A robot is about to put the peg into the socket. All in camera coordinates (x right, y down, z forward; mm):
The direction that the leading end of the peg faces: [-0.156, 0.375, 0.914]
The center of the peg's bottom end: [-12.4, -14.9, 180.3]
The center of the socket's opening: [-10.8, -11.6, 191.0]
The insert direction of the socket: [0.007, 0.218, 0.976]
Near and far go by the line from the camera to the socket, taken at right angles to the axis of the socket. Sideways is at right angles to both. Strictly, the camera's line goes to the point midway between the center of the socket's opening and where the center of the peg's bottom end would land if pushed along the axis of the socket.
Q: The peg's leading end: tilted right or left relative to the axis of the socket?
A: Left
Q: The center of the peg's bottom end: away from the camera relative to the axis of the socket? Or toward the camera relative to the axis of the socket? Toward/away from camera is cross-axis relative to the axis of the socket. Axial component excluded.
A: Away
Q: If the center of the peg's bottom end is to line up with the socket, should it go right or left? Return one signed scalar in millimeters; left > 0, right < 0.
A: -1
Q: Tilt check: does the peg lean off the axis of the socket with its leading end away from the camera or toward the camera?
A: Toward
